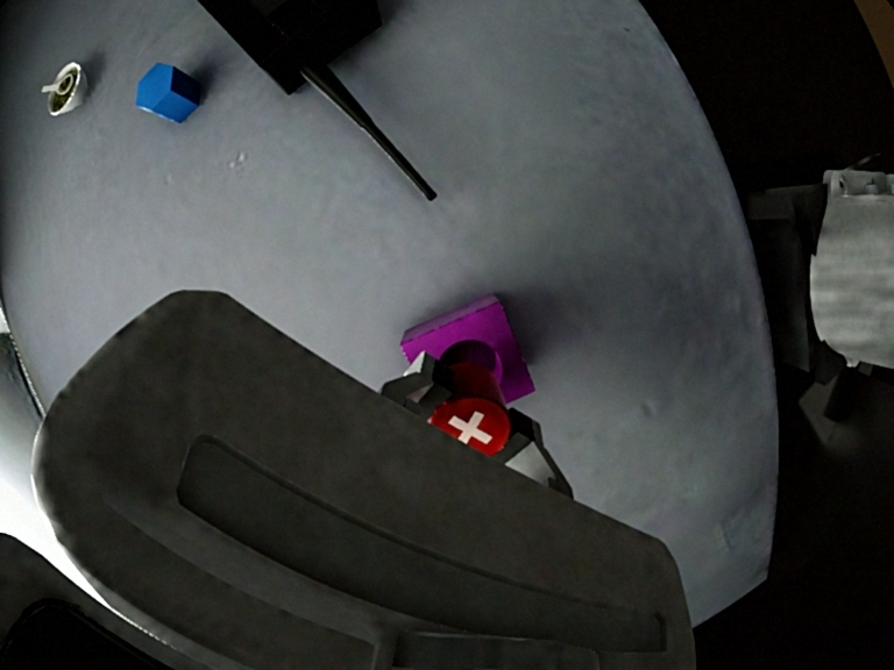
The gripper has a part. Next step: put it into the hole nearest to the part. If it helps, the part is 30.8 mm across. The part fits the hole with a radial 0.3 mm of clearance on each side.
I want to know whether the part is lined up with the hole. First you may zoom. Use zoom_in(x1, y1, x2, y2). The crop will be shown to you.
zoom_in(390, 310, 540, 460)
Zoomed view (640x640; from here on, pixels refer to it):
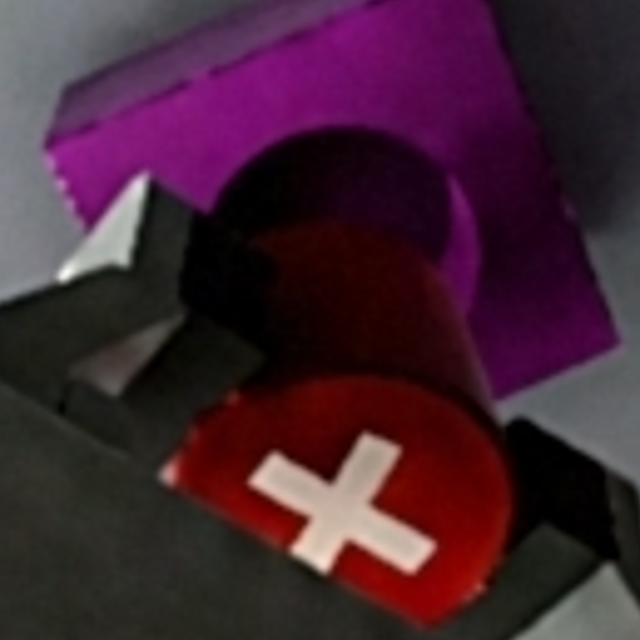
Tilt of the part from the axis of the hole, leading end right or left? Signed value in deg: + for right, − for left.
2
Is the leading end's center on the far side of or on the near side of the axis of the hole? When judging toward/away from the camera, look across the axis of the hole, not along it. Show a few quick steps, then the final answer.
Leading end at [320, 354], hole at [339, 264]
Gap along the axis ≈ 13.1 mm
Pushed straight in, it lands at [311, 312]
Its miss has a component of 38.6 px to the far side
Scale that way ≈ 8.5 px/mm
Offset = 38.6 / 8.5 = 4.5 mm
So: Far side
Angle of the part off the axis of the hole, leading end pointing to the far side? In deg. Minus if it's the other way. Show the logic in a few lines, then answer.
If it were straight, the part would be seen about 22° from end-on
It's seen about 29° from end-on
Its rear end leans 29 - 22 = 7° to the far side, so its leading end points to the near side
So: -7
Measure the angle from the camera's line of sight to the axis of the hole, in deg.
19°
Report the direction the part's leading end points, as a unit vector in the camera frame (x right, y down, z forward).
[-0.03, -0.33, 0.94]
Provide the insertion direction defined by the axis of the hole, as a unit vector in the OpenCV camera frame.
[-0.04, -0.22, 0.98]
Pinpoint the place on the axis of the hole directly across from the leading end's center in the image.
[351, 304]
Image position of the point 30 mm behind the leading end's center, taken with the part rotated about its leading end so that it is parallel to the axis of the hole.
[348, 478]
